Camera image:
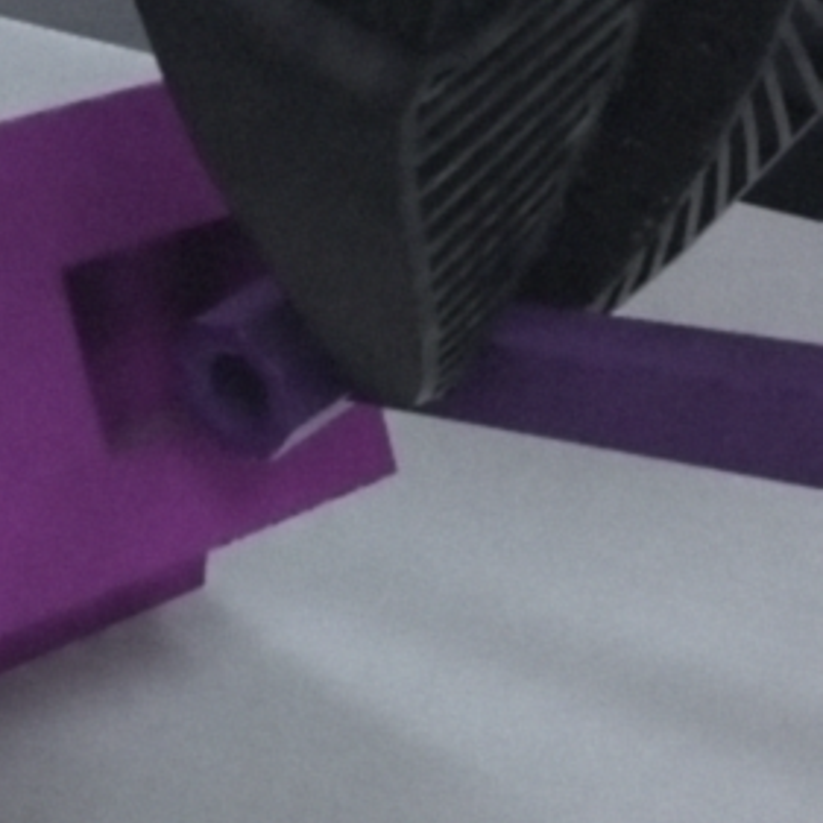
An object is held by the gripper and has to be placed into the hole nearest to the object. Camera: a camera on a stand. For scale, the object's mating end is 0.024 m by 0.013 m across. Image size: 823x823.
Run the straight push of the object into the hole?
Not yet. Swing the object's rear end 14 degrees toward the top of the picture, pivoting on its leading end. Turn it 11 degrees clockwise, as seen from its rear end. Then push it straight in.

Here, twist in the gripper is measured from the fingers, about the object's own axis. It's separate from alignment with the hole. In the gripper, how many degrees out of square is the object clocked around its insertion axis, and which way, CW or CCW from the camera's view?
11° CCW

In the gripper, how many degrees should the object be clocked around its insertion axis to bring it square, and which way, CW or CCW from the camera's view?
11° CW

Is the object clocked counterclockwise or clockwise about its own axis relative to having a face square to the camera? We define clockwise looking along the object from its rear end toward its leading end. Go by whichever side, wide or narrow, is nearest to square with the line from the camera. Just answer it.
counterclockwise
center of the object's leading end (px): (264, 325)
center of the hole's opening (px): (194, 325)
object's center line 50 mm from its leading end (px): (751, 405)
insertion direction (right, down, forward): [-0.59, 0.06, 0.81]
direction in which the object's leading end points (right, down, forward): [-0.63, -0.18, 0.75]
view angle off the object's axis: 48 degrees
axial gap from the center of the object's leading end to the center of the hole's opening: 8 mm
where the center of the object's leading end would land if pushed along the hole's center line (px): (200, 336)
